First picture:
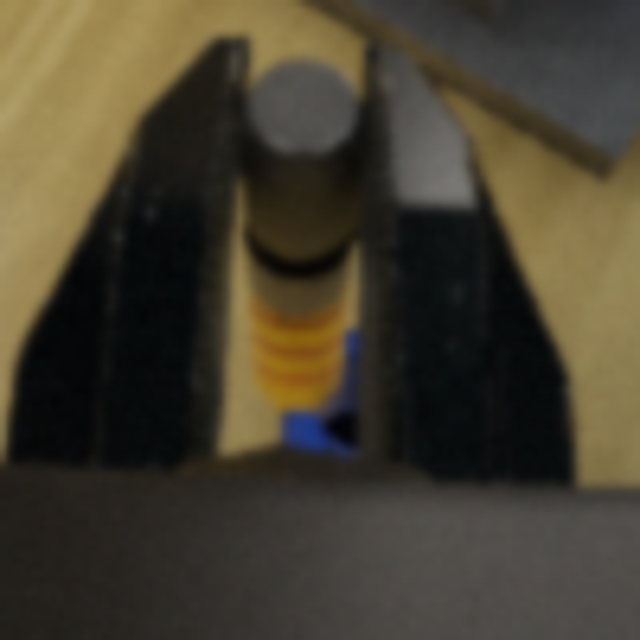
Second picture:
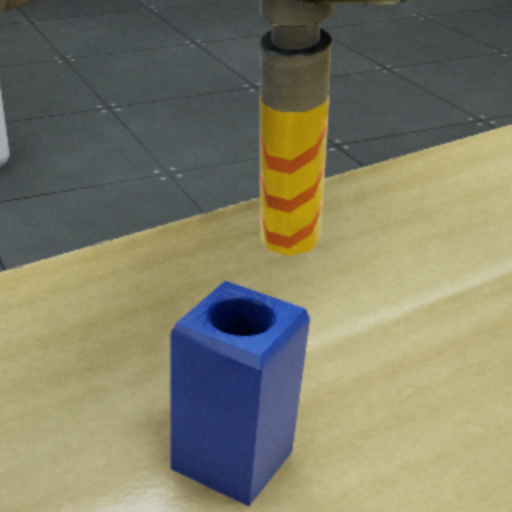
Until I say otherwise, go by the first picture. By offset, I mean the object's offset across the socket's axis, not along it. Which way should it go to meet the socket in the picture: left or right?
Right
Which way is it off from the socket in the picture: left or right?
Left
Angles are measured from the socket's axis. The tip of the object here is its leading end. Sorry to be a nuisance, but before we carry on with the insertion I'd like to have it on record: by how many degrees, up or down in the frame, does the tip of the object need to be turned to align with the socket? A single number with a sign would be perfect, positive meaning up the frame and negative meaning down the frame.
+9°
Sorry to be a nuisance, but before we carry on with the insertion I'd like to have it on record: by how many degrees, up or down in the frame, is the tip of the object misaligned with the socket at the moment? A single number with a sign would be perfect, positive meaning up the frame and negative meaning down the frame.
-9°
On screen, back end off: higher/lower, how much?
Higher, 9°
